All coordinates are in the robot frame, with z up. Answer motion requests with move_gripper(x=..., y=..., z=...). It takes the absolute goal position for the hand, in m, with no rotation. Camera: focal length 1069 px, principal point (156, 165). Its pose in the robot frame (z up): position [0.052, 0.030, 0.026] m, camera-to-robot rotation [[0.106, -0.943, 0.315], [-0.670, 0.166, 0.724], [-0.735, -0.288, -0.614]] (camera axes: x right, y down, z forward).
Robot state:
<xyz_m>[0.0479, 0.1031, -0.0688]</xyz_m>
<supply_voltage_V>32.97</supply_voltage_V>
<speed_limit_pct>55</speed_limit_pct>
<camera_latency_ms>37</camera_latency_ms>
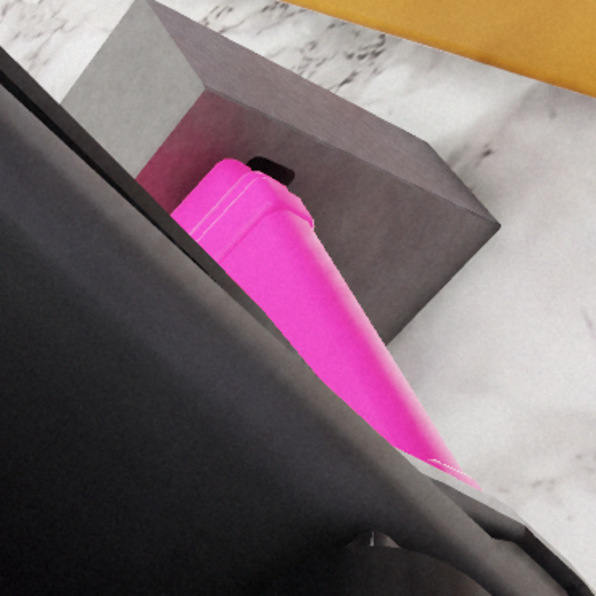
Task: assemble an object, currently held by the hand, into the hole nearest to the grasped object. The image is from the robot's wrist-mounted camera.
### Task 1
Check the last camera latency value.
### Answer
37 ms
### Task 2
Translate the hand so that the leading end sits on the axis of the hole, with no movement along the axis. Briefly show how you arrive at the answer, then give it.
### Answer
Now at [0.0479, 0.1031, -0.0688]
Move by [-0.0020, 0.0024, -0.0095]
x: 0.0479 - 0.0020 = 0.0459
y: 0.1031 + 0.0024 = 0.1055
z: -0.0688 - 0.0095 = -0.0783
=> move_gripper(x=0.0459, y=0.1055, z=-0.0783)
